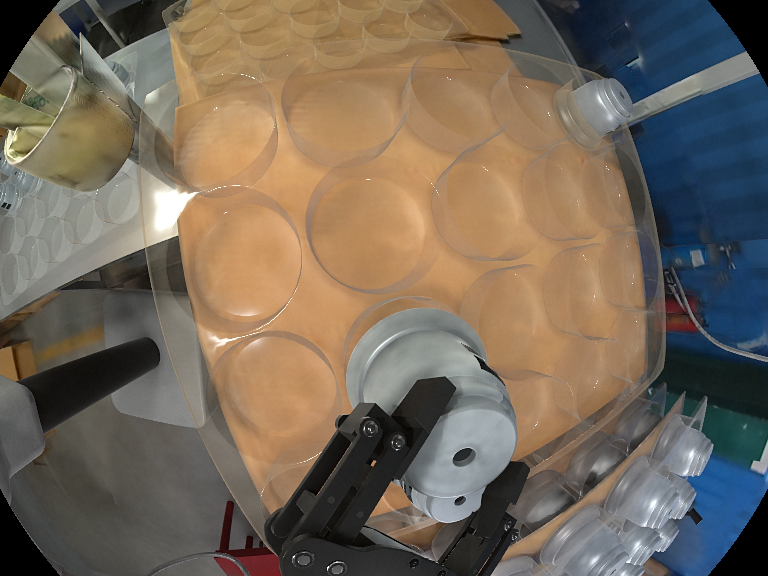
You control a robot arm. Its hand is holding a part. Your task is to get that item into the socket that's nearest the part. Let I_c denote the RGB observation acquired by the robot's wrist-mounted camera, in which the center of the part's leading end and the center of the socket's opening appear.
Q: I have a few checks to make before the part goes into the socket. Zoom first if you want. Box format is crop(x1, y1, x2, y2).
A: crop(260, 210, 520, 470)
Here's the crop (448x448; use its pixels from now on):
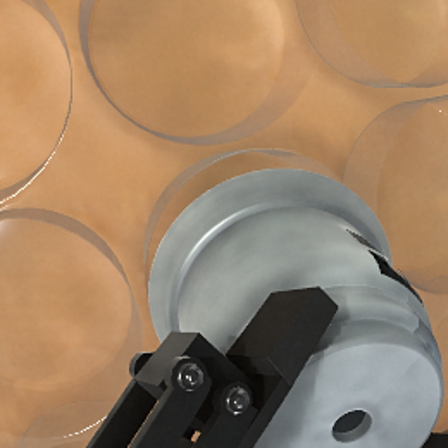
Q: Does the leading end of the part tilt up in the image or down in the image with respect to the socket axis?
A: Up
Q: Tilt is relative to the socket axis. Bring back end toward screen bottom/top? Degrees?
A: Toward screen top, 6°
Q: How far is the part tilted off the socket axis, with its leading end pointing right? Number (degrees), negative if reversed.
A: +6
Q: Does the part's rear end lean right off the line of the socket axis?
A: No
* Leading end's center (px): (274, 289)
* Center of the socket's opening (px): (266, 269)
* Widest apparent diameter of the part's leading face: 246 px
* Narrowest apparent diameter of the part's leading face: 216 px
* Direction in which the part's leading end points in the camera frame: [-0.11, -0.12, 0.99]
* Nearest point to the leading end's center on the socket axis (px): (288, 288)
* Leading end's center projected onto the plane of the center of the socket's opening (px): (253, 270)
